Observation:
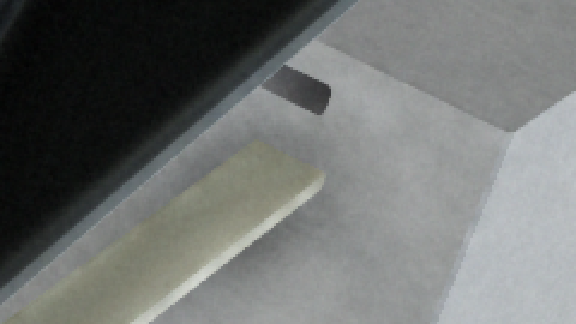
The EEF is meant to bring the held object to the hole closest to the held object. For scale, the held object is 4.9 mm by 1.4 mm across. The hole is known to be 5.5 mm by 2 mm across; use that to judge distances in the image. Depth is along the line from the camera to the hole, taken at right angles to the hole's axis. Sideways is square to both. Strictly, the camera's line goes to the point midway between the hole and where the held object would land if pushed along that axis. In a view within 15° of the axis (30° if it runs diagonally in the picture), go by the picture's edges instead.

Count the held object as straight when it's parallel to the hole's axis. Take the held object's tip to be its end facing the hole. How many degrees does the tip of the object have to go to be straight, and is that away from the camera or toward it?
4°, away from the camera

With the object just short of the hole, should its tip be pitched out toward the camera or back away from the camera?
Back away from the camera

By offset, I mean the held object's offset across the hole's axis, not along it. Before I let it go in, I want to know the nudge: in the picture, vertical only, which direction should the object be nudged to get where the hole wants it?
Up

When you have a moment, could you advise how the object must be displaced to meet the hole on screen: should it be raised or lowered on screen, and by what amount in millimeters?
Raised, 4.2 mm

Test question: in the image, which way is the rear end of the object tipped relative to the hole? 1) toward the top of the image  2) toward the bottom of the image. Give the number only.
2

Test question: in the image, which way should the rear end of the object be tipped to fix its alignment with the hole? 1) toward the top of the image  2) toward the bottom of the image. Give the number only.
1

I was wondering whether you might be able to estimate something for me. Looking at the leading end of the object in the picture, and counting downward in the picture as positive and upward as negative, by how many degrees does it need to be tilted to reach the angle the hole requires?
+3°
